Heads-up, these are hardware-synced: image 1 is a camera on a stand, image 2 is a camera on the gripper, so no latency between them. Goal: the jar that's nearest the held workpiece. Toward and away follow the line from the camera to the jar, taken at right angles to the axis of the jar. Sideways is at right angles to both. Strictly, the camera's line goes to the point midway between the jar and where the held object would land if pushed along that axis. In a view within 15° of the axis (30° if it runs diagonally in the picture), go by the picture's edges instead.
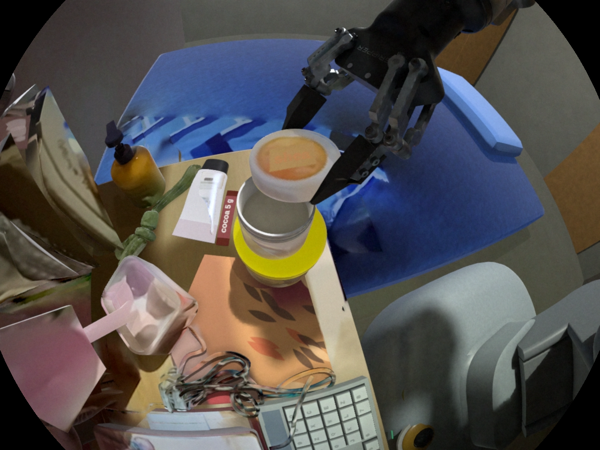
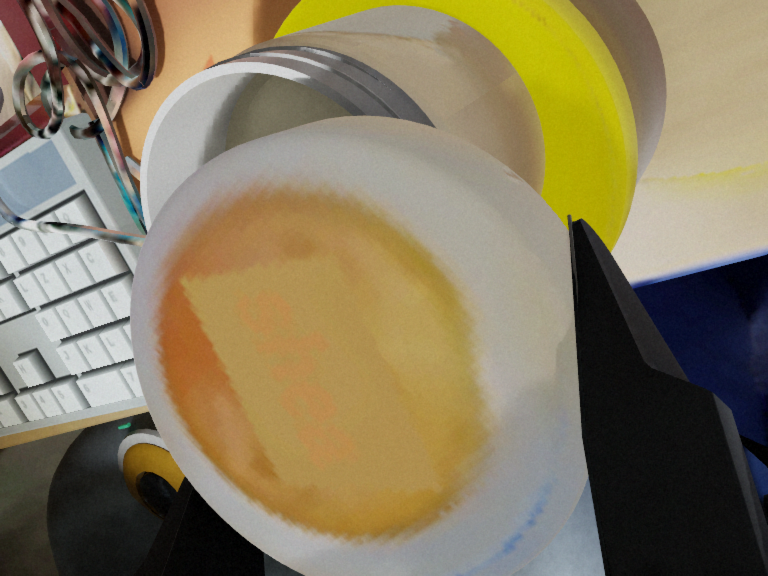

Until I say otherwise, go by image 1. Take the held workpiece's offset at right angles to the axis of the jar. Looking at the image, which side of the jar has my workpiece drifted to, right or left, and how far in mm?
Right, 11.8 mm

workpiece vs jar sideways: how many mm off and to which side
11.8 mm, right

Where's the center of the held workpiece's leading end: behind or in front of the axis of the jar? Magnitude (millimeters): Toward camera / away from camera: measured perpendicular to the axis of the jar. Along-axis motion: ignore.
23.6 mm behind

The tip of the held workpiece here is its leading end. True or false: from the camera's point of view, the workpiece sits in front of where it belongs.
False

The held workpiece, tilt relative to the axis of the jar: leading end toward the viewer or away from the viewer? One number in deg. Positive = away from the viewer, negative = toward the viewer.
-5

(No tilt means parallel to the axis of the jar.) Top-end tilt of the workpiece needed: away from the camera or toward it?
The top end needs tilting 5° toward the camera.

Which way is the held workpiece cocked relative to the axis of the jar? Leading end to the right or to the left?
right

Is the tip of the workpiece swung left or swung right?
It's swung right.
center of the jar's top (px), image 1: [276, 199]
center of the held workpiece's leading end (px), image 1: [295, 168]
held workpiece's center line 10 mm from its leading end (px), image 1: [295, 159]
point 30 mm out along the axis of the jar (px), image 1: [277, 175]
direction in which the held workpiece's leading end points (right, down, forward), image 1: [-0.01, 0.53, 0.85]
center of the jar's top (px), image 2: [277, 243]
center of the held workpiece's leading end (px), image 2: [377, 345]
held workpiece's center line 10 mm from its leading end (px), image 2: [349, 373]
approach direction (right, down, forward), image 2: [0.46, -0.44, 0.78]
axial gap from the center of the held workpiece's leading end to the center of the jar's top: 11.4 mm
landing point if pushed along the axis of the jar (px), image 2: [410, 310]
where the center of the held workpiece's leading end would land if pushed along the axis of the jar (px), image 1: [293, 177]

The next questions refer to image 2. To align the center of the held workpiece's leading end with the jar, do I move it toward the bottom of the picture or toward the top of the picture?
up

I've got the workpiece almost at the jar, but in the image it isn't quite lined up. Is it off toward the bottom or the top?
bottom
